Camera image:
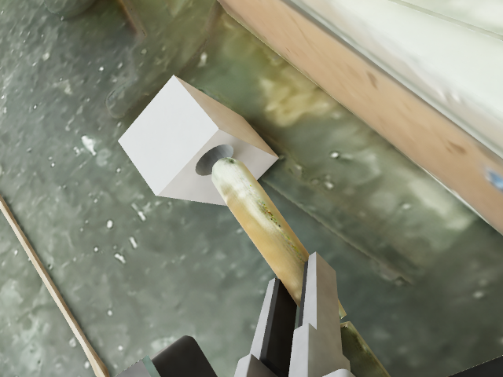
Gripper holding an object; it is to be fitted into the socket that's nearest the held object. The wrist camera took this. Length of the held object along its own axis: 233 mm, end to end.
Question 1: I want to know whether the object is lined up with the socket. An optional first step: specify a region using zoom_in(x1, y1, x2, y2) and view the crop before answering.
zoom_in(160, 140, 350, 330)
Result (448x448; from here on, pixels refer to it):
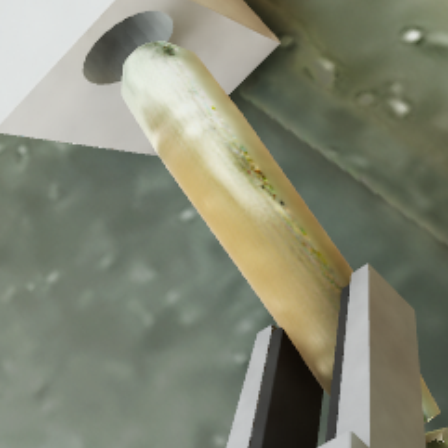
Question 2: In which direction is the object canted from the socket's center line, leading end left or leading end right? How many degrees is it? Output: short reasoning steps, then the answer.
Leading end at (146, 56)
50 mm back along its center line: (273, 238)
If it were straight, that would be at (286, 229)
The difference has a component of 16.0 px left
At about 4.98 px/mm, that's 16.0 / 4.98 = 3.2 mm
Its back end leans asin(3.2 / 50) = 4° that way, so its leading end points right
=> Right, 4 degrees
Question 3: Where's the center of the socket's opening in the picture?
(128, 48)
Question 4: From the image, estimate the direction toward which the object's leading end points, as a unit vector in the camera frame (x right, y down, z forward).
[-0.54, -0.75, 0.38]
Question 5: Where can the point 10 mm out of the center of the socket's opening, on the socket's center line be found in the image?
(154, 80)
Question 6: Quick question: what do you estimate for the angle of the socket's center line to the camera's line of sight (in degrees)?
62 degrees
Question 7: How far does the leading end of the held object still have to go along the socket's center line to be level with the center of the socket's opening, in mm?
3.2 mm
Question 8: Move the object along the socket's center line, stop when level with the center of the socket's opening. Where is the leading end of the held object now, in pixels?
(138, 46)
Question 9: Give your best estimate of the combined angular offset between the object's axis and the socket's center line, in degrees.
4 degrees
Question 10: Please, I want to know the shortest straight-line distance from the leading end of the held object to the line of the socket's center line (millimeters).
2.8 mm
